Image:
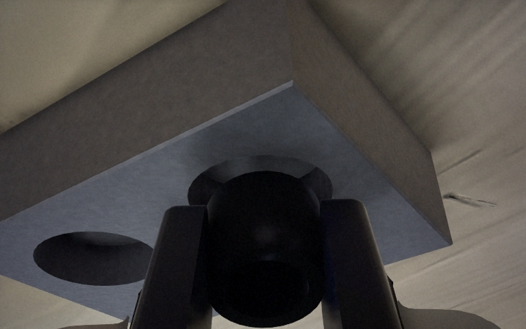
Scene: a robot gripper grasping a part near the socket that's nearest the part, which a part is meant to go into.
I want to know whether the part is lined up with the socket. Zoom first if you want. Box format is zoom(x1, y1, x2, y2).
zoom(170, 69, 430, 329)
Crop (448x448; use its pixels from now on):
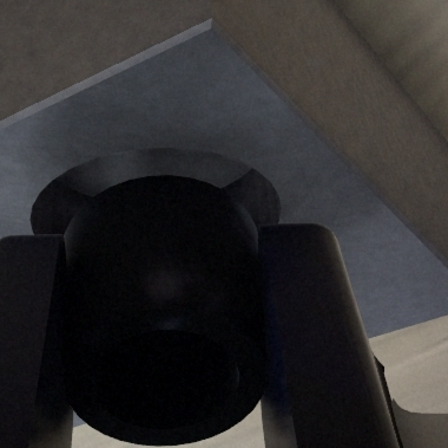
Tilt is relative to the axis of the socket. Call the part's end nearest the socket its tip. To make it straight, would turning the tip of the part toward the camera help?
Yes
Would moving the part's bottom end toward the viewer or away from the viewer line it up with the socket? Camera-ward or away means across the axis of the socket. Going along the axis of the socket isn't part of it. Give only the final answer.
Toward
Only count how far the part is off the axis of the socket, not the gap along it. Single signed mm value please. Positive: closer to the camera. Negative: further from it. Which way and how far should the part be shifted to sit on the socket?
1
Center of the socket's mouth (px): (155, 220)
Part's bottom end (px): (160, 253)
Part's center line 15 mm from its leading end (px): (164, 363)
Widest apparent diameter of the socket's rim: 251 px
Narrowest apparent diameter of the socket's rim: 131 px
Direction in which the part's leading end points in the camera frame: [-0.02, -0.60, 0.80]
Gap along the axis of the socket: 4 mm
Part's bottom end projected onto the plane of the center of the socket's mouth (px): (159, 223)
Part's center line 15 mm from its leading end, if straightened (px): (167, 392)
